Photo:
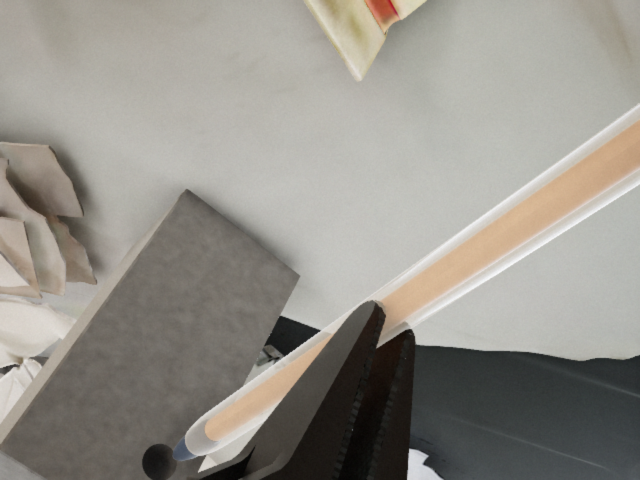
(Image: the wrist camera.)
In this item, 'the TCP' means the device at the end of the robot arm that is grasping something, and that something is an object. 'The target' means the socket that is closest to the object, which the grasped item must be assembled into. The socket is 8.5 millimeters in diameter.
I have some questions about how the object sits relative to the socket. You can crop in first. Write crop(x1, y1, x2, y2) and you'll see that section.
crop(90, 340, 230, 480)
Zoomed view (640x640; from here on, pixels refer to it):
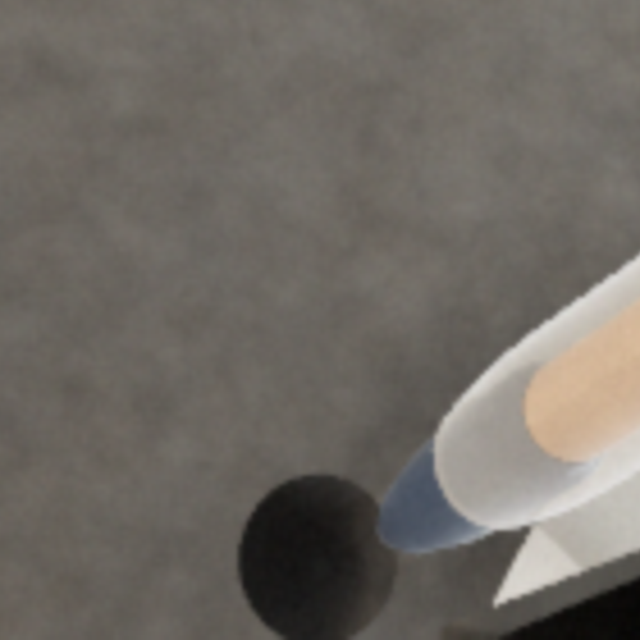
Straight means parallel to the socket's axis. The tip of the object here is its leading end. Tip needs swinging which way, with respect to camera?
Away from the camera.
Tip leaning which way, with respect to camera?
Toward the camera.
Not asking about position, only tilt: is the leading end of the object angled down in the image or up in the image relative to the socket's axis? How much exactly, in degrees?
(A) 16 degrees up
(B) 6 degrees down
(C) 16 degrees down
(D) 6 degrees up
B
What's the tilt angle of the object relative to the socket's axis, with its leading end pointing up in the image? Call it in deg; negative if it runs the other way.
-6
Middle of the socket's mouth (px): [318, 559]
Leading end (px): [391, 531]
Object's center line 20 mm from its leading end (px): [584, 402]
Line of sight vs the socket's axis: 23 degrees
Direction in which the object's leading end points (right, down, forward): [-0.57, 0.49, 0.66]
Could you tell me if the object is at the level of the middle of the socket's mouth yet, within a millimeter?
No
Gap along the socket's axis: 10 mm
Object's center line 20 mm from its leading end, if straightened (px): [565, 461]
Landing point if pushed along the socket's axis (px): [314, 562]
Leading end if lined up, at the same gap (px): [396, 527]
